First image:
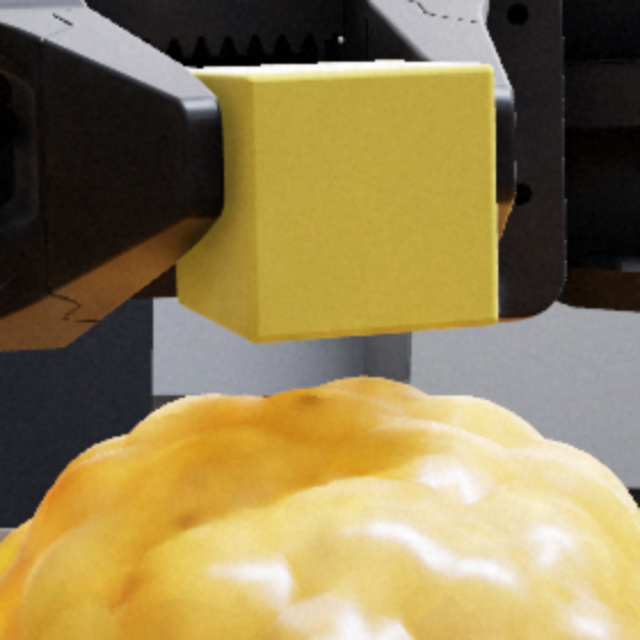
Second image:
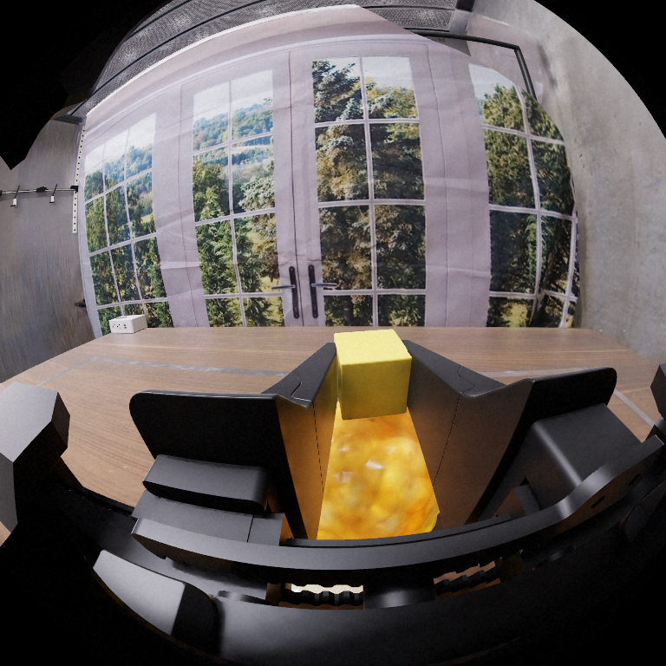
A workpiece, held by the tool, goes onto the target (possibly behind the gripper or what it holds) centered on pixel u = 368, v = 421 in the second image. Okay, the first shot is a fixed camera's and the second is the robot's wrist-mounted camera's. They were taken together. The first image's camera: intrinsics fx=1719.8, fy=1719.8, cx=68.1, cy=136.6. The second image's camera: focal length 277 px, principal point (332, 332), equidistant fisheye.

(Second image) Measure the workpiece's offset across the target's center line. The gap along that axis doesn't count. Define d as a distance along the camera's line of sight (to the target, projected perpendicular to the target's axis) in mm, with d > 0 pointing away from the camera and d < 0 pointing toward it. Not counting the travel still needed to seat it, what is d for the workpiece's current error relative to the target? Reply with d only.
2.8
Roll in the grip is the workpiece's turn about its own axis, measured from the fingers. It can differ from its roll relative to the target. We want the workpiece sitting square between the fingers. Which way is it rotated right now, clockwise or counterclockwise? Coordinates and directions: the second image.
Right now it's rotated counterclockwise, by 5.4°.
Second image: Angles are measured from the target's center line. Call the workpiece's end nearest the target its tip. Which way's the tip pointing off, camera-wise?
Away from the camera.
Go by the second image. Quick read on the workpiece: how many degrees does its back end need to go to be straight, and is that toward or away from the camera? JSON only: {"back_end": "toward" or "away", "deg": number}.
{"back_end": "away", "deg": 7.1}
